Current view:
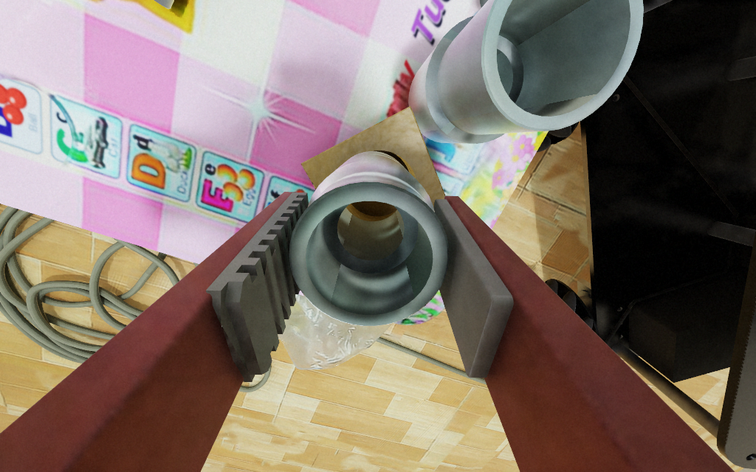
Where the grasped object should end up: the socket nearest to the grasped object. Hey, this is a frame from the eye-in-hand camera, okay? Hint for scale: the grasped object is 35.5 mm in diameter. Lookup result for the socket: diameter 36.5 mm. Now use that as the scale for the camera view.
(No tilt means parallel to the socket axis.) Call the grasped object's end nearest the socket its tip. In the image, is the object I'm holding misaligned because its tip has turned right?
Yes
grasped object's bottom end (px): (372, 191)
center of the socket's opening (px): (379, 190)
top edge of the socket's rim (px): (379, 150)
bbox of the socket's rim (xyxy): [340, 150, 417, 227]
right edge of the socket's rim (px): (417, 190)
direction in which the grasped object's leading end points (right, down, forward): [-0.01, -0.36, 0.93]

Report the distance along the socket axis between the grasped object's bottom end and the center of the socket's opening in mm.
Unclear from nearly end-on: probably 0 to 13 mm. A look from the side would settle it.
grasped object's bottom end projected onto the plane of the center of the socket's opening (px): (372, 190)
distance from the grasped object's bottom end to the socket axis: 3.4 mm
